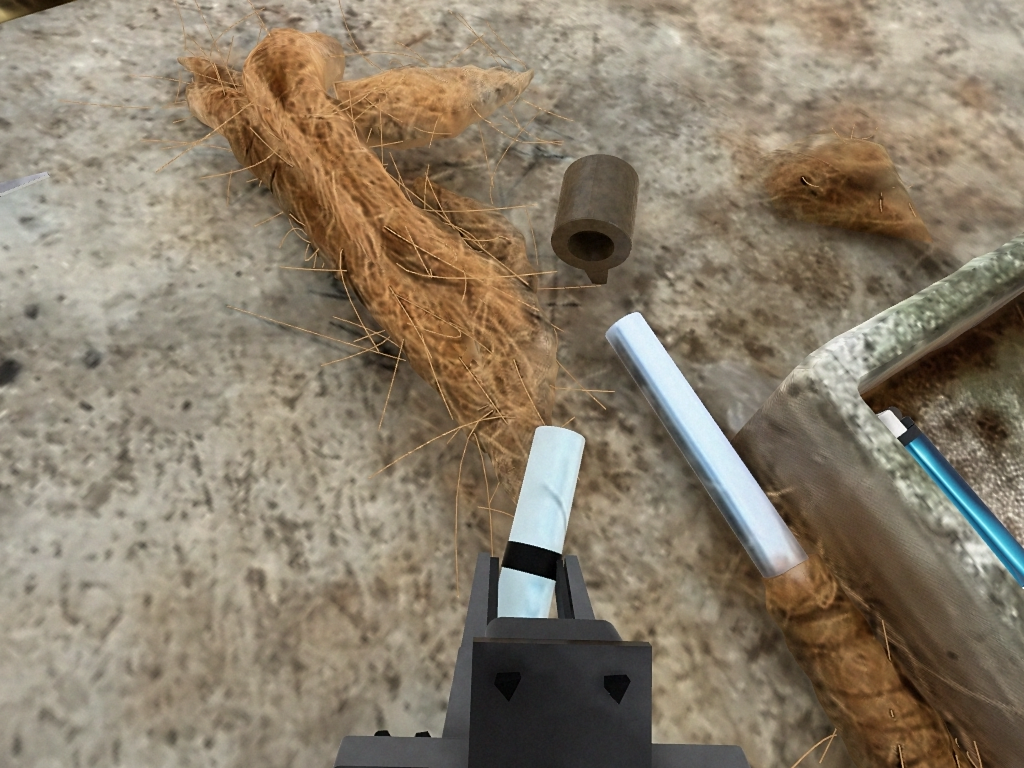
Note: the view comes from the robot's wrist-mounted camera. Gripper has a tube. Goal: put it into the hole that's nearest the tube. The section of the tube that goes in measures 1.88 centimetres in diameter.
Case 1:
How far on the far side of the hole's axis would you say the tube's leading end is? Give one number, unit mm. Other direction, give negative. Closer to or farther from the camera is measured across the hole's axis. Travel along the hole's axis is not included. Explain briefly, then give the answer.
Leading end at (560, 434), hole at (590, 246)
Gap along the axis ≈ 91.5 mm
Pushed straight in, it lands at (591, 240)
Its miss has a component of 5.7 px toward the camera
Scale that way ≈ 1.47 px/mm
Offset = 5.7 / 1.47 = 3.9 mm
Answer: -3.9
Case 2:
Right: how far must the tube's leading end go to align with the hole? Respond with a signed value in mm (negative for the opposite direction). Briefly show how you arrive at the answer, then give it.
Leading end at (560, 434), hole at (590, 246)
Gap along the axis ≈ 91.5 mm
Pushed straight in, it lands at (591, 240)
Its miss has a component of 0.3 px right
Scale that way ≈ 2.26 px/mm
Offset = 0.3 / 2.26 = 0.1 mm
Answer: -0.1
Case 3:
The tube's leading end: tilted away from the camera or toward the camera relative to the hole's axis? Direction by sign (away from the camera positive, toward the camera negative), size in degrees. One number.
-3
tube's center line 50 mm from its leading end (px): (529, 571)
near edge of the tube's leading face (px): (561, 427)
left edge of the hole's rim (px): (567, 243)
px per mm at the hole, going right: 2.2
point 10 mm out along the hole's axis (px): (587, 264)
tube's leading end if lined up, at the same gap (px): (559, 437)
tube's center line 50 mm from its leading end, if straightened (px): (538, 572)
